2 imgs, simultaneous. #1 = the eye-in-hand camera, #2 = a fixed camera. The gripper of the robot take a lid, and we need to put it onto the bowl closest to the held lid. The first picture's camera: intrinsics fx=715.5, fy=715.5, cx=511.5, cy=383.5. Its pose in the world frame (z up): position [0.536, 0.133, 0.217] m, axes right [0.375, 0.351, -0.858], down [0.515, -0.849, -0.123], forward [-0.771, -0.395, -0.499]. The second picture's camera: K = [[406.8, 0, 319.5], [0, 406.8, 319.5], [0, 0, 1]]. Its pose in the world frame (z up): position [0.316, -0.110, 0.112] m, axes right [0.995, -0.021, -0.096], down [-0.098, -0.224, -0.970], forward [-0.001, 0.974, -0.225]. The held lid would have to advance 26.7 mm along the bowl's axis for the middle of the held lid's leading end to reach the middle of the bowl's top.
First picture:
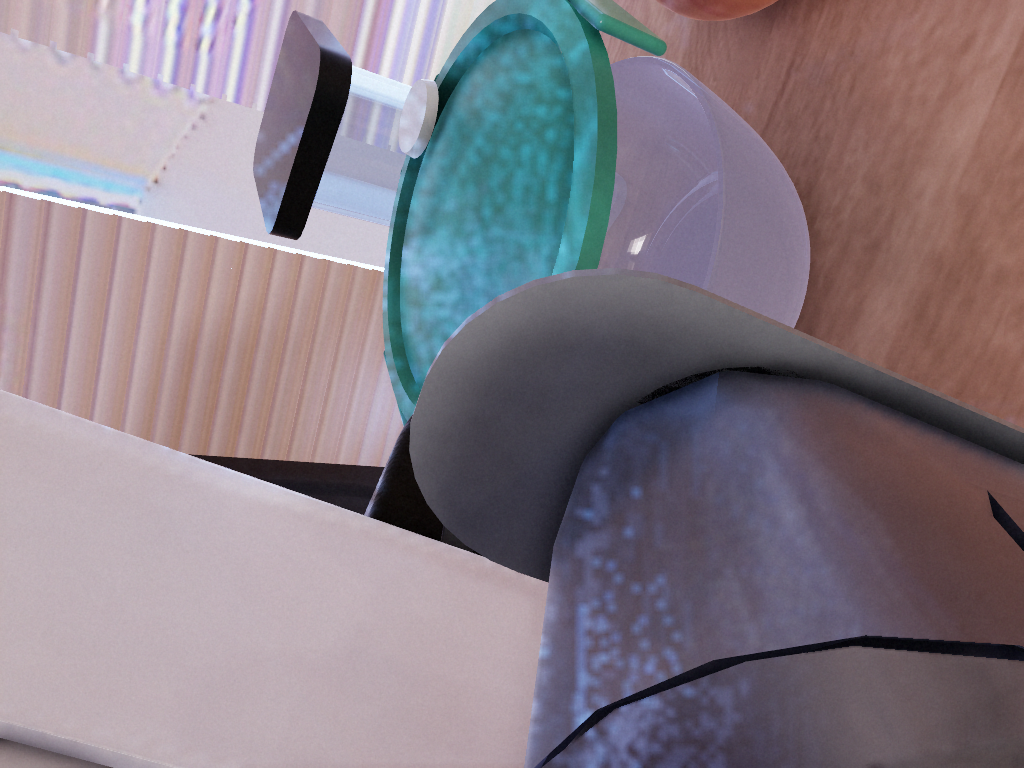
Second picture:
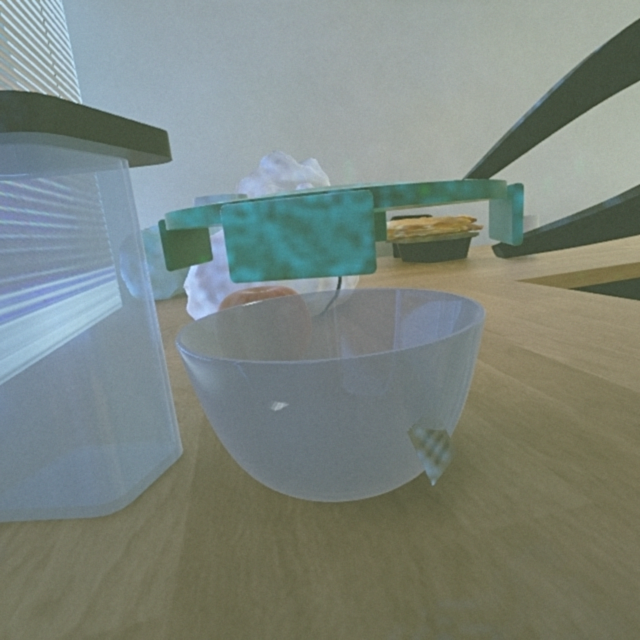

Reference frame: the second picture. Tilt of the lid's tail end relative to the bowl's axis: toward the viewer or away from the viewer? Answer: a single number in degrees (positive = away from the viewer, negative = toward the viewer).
-1

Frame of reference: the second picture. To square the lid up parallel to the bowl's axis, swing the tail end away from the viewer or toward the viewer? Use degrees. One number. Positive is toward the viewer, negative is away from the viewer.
-1

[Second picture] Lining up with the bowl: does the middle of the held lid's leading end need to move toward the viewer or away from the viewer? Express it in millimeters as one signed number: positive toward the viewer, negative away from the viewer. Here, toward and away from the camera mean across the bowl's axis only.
+1.6
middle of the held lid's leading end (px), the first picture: x=525, y=239
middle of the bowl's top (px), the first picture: x=579, y=252
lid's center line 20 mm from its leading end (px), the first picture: x=473, y=226
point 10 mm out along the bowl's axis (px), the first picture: x=556, y=246
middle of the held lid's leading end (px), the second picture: x=336, y=255
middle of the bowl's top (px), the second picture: x=327, y=313
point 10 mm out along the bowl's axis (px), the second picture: x=326, y=292
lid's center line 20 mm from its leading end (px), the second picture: x=332, y=210
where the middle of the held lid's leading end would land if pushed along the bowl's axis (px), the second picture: x=341, y=311
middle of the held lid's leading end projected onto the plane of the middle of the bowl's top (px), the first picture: x=589, y=256

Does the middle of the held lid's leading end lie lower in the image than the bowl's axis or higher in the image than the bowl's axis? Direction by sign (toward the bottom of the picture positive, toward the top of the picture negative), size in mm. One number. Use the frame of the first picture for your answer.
+0.3
